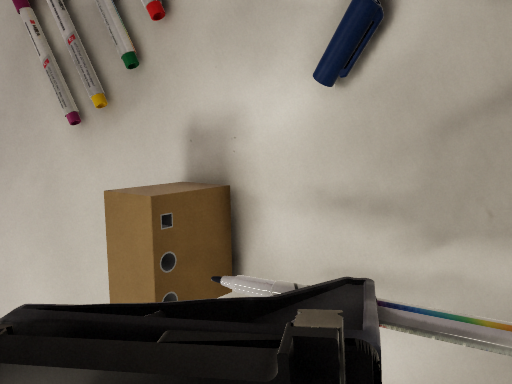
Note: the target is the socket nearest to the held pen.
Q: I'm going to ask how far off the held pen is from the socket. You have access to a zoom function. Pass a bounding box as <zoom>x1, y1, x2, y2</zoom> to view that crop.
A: <zoom>130, 200, 250, 320</zoom>
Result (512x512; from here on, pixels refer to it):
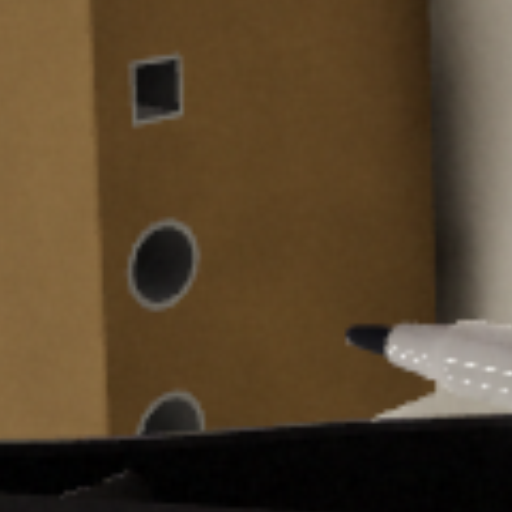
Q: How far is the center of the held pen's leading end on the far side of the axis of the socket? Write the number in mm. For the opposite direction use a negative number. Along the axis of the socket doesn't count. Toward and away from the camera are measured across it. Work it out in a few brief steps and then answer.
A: Leading end at (347, 333), socket at (163, 264)
Gap along the axis ≈ 31.0 mm
Pushed straight in, it lands at (166, 285)
Its miss has a component of 9.0 px farther from the camera
Scale that way ≈ 6.2 px/mm
Offset = 9.0 / 6.2 = 1.5 mm
=> 1.5
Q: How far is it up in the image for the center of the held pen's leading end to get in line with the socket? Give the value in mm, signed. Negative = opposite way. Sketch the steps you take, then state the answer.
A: Leading end at (347, 333), socket at (163, 264)
Gap along the axis ≈ 31.0 mm
Pushed straight in, it lands at (166, 285)
Its miss has a component of 19.1 px down in the image
Scale that way ≈ 8.39 px/mm
Offset = 19.1 / 8.39 = 2.3 mm
=> 2.3
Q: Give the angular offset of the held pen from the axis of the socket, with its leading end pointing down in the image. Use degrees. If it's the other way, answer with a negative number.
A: 3
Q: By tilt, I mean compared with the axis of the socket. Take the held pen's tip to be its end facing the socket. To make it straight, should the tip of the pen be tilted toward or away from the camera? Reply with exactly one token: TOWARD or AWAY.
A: AWAY
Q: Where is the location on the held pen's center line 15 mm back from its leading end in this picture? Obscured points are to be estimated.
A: (457, 355)
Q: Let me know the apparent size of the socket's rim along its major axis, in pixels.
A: 77 px
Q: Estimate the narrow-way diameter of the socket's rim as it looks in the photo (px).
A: 57 px
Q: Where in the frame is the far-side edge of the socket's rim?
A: (191, 271)
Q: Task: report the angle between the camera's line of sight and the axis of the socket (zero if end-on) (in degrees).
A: 42 degrees
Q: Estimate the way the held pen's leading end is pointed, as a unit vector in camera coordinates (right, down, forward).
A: [-0.84, -0.06, 0.54]
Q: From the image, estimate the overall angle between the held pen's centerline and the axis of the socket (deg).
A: 7 degrees
